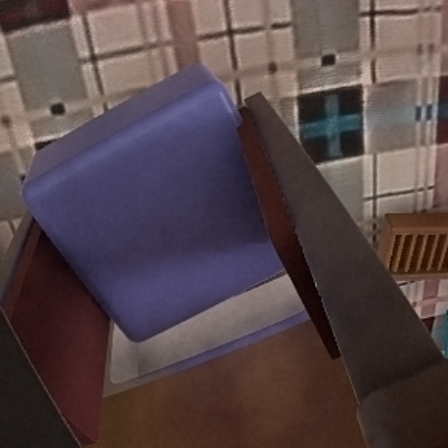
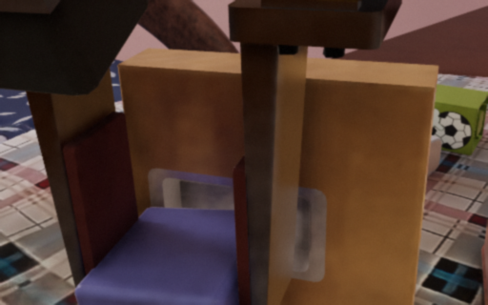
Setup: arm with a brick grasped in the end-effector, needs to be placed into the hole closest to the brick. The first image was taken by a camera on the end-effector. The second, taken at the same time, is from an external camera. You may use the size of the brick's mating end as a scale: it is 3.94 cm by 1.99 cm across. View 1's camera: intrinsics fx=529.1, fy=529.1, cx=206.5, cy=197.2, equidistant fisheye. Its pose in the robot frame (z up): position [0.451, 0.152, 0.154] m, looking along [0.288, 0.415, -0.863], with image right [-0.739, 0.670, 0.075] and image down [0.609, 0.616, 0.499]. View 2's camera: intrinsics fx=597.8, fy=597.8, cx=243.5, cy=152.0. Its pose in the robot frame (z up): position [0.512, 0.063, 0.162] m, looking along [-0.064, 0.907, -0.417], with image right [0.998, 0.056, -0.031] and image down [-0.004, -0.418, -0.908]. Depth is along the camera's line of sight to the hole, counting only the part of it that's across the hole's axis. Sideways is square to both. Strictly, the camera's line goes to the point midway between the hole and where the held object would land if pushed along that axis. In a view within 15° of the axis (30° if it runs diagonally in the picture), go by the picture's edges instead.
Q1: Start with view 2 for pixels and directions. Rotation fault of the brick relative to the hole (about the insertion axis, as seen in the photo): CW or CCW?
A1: CCW

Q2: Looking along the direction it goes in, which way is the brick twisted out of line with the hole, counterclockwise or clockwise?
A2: It's twisted 7.4° counterclockwise out of line.
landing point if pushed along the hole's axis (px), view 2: (219, 227)
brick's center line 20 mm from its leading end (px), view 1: (166, 206)
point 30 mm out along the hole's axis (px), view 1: (128, 201)
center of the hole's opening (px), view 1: (201, 308)
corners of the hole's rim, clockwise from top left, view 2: (161, 176), (310, 196), (309, 273), (168, 248)
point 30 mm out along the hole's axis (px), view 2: (192, 285)
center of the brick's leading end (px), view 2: (213, 235)
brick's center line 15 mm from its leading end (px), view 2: (192, 266)
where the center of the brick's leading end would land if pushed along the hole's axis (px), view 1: (220, 294)

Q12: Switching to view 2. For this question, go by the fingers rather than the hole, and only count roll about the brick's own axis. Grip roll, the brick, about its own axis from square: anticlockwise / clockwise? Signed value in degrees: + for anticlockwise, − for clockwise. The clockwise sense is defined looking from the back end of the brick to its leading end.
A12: 7.6
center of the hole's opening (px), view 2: (234, 224)

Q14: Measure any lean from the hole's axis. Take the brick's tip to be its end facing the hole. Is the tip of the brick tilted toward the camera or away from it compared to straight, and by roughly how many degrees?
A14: Toward the camera, 1.7°

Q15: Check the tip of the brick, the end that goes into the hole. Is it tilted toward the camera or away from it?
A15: Toward the camera
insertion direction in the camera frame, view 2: [0.33, -0.40, 0.85]
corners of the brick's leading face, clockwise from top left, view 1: (129, 295), (280, 215), (309, 260), (134, 350)
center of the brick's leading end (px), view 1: (211, 280)
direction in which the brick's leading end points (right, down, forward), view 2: [0.33, -0.43, 0.84]

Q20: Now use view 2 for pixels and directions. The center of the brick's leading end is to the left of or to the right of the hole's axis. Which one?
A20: left

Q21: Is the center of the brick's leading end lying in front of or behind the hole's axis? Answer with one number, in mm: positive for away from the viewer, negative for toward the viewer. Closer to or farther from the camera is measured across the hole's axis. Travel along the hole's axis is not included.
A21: 4.2

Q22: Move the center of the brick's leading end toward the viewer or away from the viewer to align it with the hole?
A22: toward
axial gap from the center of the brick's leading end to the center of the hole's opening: 4.5 mm
